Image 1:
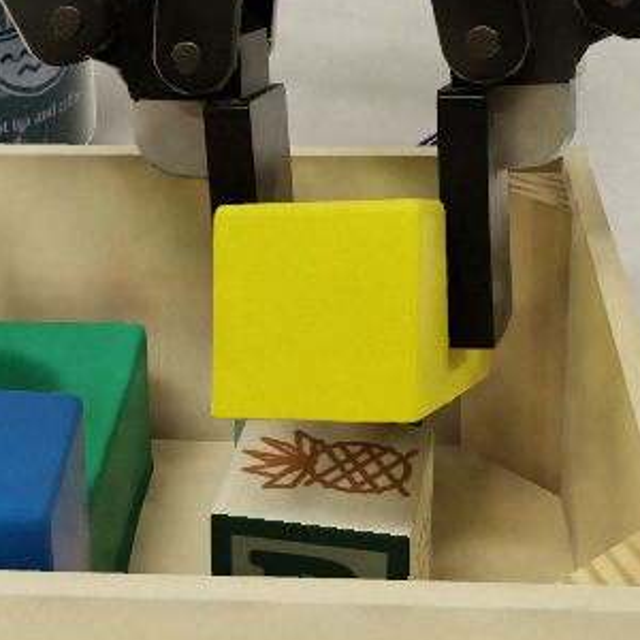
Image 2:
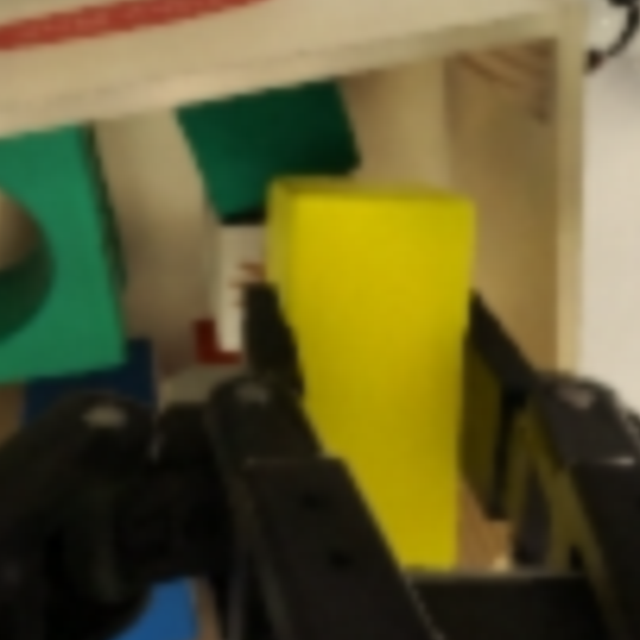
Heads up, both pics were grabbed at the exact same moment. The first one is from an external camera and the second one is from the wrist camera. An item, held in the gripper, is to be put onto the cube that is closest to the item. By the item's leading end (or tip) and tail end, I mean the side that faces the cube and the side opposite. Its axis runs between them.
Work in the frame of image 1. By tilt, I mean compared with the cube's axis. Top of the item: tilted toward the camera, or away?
Away

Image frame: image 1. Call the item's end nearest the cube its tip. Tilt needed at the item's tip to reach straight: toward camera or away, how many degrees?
Away, 24°

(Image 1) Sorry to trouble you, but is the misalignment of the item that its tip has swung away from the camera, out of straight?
No

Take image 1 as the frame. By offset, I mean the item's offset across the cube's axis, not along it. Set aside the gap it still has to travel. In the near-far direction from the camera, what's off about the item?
It's too near the camera.

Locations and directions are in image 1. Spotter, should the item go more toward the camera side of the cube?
No

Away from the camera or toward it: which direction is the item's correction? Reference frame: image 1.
Away from the camera.

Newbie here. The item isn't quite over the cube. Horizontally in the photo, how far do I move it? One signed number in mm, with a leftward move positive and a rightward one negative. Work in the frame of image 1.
+5.5 mm

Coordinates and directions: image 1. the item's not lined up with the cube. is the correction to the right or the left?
to the left

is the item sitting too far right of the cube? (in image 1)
yes
